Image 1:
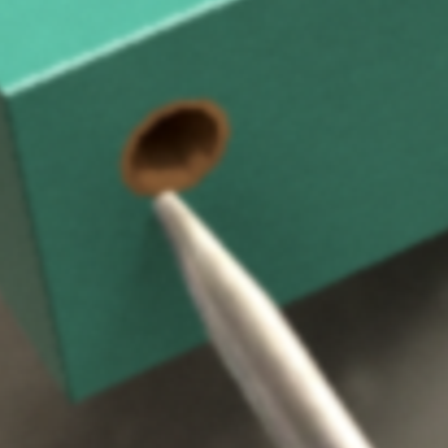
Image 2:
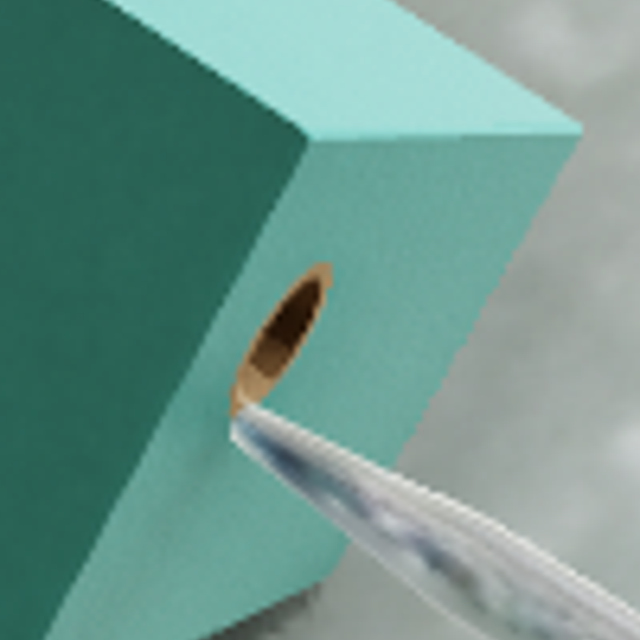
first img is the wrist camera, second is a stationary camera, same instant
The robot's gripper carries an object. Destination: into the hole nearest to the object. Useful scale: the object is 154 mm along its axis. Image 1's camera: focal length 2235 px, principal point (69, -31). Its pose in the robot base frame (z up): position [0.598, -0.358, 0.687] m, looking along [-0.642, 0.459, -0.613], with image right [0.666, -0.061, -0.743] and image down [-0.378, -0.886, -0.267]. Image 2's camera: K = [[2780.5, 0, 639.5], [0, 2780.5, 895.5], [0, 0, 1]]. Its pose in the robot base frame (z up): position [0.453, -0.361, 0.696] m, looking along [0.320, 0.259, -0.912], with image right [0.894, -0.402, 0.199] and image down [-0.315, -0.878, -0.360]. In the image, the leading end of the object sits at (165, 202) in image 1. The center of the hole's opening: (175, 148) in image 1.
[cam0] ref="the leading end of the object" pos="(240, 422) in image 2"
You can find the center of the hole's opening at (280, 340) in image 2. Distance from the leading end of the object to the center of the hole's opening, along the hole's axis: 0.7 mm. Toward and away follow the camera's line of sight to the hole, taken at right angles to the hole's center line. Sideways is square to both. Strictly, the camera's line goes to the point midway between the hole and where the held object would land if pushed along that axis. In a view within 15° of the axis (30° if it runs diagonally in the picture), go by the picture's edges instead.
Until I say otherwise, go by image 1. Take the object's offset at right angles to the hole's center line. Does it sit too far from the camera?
Yes.

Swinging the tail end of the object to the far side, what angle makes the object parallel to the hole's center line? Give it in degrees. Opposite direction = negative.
+3

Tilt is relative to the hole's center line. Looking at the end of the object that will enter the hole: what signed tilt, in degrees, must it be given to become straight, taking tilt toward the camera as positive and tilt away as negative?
3°

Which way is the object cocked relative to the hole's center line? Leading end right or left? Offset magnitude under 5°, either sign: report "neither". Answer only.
neither

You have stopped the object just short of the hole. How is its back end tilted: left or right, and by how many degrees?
Left, 3°
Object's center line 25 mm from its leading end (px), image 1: (310, 425)
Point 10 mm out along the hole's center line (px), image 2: (443, 448)
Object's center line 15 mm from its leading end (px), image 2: (486, 578)
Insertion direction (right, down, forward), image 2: [-0.83, -0.55, 0.04]
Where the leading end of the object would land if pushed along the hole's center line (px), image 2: (229, 414)
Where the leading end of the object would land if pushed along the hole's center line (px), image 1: (160, 197)

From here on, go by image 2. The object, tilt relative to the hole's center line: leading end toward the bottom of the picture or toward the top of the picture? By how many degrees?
Down, 1°
